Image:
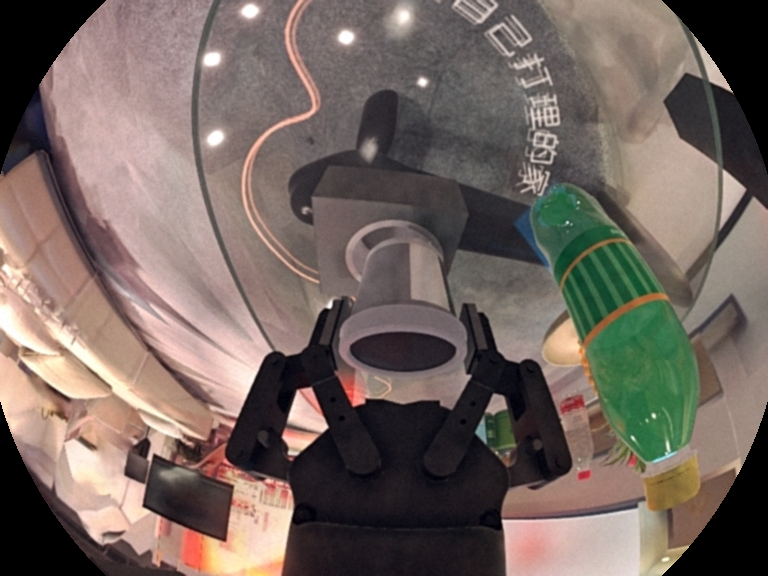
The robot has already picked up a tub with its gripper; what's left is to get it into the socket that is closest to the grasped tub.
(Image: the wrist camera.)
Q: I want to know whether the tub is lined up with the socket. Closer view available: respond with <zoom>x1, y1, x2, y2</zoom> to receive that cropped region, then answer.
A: <zoom>310, 130, 540, 360</zoom>
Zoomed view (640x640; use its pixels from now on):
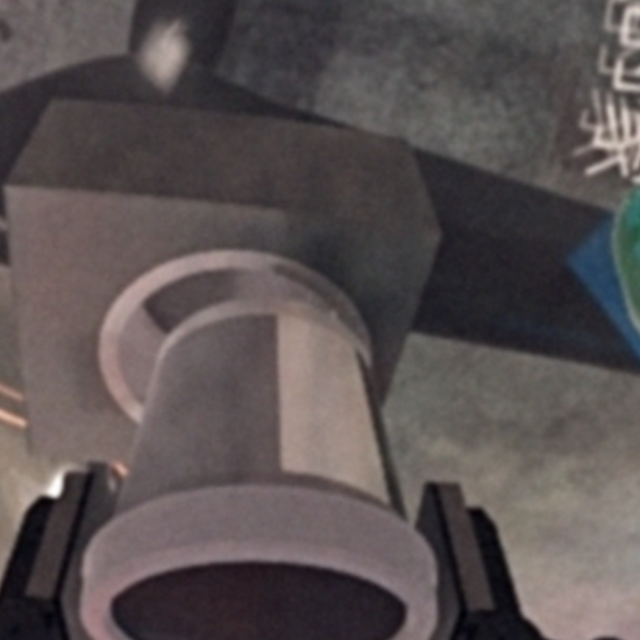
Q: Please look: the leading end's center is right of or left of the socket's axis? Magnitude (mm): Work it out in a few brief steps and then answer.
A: Leading end at (263, 372), socket at (234, 364)
Gap along the axis ≈ 7.0 mm
Pushed straight in, it lands at (263, 353)
Its miss has a component of 28.2 px right
Scale that way ≈ 3.95 px/mm
Offset = 28.2 / 3.95 = 7.1 mm
=> Right, 7.1 mm
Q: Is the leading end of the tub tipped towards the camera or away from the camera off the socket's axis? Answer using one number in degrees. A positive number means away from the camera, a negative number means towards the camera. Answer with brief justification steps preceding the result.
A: Leading end at (263, 372)
50 mm back along its center line: (260, 551)
If it were straight, that would be at (261, 541)
The difference has a component of 10.4 px away from the camera
At about 2.77 px/mm, that's 10.4 / 2.77 = 3.8 mm
Its tail end leans asin(3.8 / 50) = 4° that way, so its leading end points towards the camera
=> -4
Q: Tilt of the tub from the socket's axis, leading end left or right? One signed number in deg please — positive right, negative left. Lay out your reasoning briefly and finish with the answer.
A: Leading end at (263, 372)
50 mm back along its center line: (260, 551)
If it were straight, that would be at (261, 541)
The difference has a component of 1.0 px left
At about 4.92 px/mm, that's 1.0 / 4.92 = 0.2 mm
Its tail end leans asin(0.2 / 50) = 0° that way
=> 0
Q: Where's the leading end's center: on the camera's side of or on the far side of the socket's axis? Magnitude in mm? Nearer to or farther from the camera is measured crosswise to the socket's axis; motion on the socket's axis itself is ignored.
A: Camera's side, 4.0 mm
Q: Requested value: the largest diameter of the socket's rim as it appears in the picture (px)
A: 235 px
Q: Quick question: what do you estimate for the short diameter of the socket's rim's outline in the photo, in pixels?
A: 174 px
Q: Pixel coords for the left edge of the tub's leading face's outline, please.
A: (159, 369)
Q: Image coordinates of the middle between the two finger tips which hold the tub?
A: (261, 505)
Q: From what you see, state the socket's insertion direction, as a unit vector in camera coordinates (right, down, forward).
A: [0.05, -0.74, 0.67]
